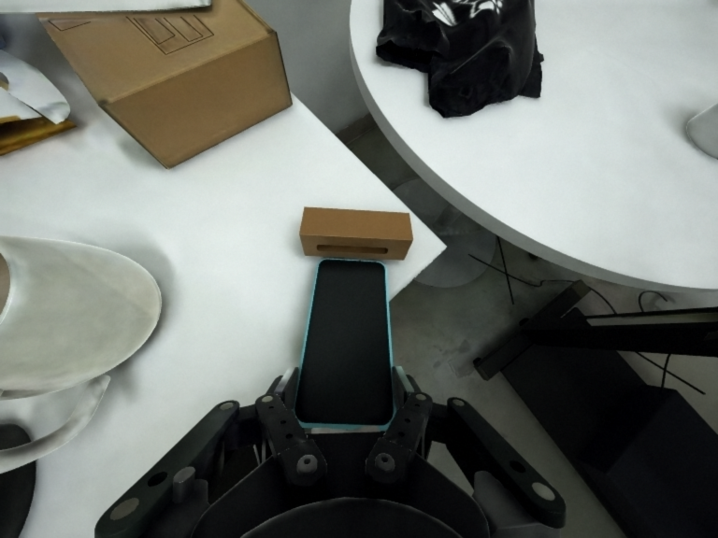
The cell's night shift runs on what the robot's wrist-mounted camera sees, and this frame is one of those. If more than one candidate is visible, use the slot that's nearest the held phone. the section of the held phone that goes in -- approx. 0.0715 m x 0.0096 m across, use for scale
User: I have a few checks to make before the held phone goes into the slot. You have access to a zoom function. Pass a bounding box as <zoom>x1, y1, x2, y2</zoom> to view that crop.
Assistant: <zoom>180, 180, 510, 510</zoom>
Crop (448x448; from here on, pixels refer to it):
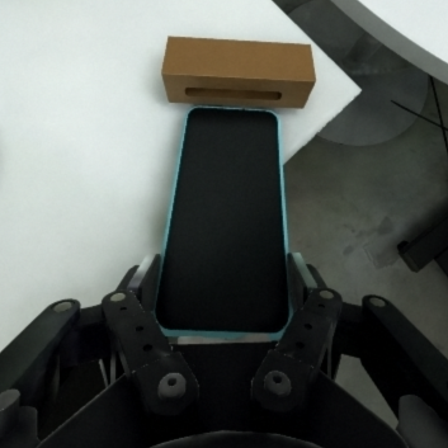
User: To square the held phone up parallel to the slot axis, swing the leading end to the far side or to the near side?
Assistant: Near side
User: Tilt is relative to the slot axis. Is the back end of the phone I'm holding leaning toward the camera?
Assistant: Yes.
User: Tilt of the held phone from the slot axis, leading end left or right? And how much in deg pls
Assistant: 1 deg right
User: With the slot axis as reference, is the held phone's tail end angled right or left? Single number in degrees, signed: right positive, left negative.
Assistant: -1
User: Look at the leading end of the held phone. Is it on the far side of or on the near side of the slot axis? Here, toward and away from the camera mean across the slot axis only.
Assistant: Far side
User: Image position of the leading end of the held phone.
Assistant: (233, 110)
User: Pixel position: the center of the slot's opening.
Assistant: (233, 94)
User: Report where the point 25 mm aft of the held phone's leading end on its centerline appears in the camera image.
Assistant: (231, 137)
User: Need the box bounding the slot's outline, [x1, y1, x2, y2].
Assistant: [184, 87, 281, 100]
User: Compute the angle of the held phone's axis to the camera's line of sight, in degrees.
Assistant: 52
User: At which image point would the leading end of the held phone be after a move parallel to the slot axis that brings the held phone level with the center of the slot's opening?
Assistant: (233, 102)
